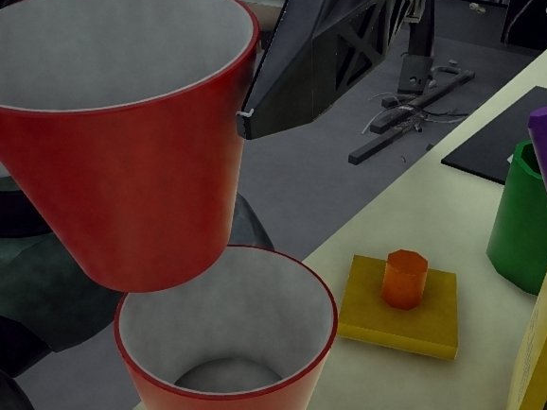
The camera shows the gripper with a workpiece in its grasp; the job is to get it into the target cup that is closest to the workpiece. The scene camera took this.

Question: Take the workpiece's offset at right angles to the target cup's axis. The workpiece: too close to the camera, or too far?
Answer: Too far
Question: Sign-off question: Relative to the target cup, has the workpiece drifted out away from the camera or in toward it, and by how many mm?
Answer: Out away from the camera, 7 mm
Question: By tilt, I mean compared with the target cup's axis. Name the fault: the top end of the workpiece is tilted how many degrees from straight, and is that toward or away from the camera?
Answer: 9 degrees toward the camera
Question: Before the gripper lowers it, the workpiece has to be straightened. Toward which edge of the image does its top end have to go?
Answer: Right
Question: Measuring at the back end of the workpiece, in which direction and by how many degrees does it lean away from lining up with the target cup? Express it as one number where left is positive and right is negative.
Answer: +6°
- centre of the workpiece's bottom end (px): (155, 234)
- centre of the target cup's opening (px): (228, 308)
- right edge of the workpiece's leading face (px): (231, 224)
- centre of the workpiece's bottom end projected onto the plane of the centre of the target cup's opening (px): (160, 295)
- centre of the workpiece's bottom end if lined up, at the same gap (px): (228, 247)
